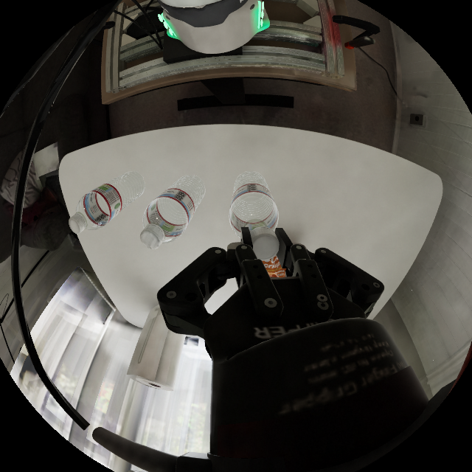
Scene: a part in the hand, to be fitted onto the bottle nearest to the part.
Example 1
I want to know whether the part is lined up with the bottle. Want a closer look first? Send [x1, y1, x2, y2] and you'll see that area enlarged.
[200, 170, 300, 270]
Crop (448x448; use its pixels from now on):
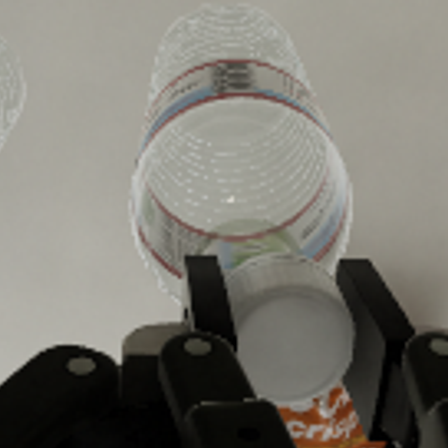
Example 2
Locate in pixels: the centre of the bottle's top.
(247, 273)
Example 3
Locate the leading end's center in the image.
(277, 314)
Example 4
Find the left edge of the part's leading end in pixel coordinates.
(210, 324)
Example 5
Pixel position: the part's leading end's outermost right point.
(343, 304)
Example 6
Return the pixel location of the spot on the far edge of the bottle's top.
(253, 323)
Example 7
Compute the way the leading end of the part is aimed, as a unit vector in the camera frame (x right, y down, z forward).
[-0.02, -0.44, 0.90]
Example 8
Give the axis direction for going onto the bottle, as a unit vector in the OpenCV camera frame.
[0.05, -0.53, 0.84]
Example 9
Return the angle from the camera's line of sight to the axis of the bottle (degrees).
31°
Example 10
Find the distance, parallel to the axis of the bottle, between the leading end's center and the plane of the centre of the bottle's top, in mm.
34.3 mm
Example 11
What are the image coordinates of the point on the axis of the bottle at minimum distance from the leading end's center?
(254, 356)
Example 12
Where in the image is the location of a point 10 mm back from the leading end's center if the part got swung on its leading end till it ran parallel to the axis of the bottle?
(280, 342)
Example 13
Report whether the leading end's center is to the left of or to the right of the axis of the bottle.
right
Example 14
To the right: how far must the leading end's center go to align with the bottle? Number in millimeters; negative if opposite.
-5.7
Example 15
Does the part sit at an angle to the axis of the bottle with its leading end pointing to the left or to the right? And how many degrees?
left, 5°
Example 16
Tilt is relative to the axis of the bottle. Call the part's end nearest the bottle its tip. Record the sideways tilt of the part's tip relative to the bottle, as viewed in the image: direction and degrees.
Left, 5°
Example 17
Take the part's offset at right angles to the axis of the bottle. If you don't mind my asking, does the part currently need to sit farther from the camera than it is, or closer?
farther
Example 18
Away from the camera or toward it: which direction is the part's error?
Toward the camera.
